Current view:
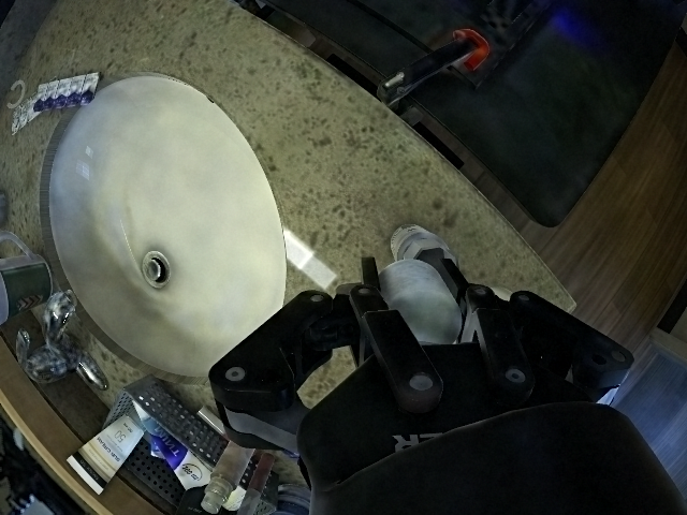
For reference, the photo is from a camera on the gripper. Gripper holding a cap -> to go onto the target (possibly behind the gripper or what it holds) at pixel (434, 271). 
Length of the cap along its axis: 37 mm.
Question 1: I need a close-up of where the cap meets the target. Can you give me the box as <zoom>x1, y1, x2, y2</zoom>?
<zoom>320, 220, 480, 380</zoom>
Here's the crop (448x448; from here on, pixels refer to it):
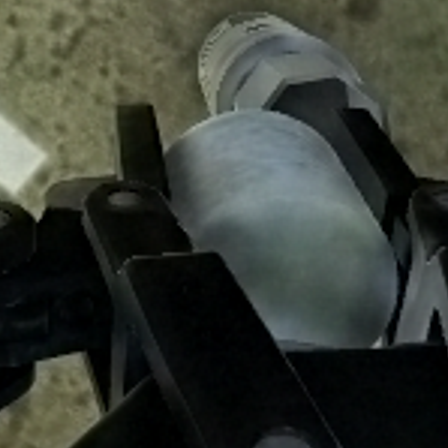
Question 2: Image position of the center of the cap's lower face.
(246,195)
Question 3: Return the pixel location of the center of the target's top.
(321,143)
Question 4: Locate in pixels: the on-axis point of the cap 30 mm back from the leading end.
(276,280)
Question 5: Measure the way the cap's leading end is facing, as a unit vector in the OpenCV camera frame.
[0.03, -0.33, 0.94]
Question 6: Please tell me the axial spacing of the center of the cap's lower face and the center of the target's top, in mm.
15.7 mm
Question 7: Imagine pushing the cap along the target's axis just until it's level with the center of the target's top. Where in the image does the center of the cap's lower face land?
(238,174)
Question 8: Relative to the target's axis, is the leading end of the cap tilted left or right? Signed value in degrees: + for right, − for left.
-3
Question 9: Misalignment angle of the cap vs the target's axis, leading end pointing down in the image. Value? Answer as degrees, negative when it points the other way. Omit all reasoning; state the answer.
-10
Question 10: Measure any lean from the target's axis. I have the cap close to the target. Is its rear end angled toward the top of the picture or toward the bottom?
Bottom
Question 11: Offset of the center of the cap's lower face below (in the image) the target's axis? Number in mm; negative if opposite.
6.5
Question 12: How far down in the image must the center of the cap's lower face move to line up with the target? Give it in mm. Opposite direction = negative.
-6.5
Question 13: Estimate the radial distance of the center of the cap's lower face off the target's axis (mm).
17.4 mm
